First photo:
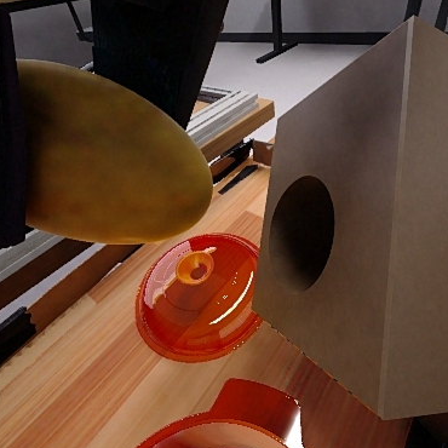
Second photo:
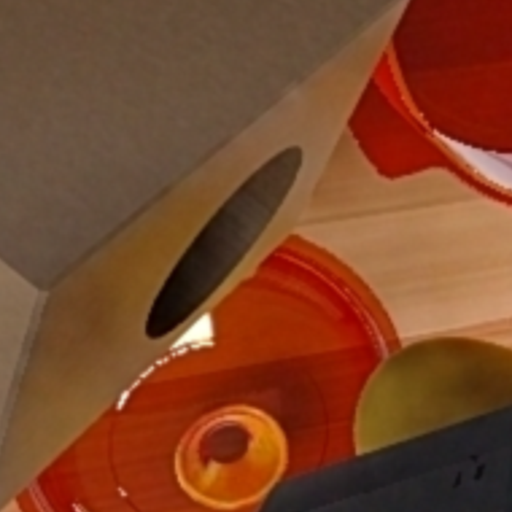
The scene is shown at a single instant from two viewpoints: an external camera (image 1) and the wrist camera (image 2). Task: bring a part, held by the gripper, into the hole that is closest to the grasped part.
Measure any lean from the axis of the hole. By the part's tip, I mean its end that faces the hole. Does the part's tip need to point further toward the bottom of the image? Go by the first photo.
No

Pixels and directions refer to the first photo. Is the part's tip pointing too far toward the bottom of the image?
Yes

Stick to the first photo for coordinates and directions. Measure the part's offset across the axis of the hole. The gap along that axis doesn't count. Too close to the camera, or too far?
Too close.

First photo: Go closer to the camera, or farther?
Farther.

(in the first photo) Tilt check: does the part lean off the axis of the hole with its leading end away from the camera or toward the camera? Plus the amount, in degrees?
Away, 5°

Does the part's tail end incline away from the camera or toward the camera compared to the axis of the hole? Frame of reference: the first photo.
Toward

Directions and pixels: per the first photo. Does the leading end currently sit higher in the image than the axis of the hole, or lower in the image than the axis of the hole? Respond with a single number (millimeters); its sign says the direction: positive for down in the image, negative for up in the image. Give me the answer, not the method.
-3.4

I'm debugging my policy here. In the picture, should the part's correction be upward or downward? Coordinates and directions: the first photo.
Downward
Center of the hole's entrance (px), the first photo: x=295, y=231
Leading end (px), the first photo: x=207, y=204
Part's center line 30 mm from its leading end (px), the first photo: x=77, y=155
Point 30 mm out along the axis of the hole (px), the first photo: x=196, y=215
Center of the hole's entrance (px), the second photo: x=224, y=244
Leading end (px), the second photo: x=380, y=368
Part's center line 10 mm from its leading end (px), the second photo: x=433, y=416
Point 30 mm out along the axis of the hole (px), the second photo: x=391, y=374
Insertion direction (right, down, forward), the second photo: [-0.79, -0.61, 0.07]
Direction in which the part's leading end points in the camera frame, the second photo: [-0.73, -0.63, 0.25]
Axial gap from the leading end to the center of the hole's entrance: 28.4 mm
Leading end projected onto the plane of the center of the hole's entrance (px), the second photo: x=218, y=241
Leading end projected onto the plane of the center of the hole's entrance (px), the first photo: x=303, y=221
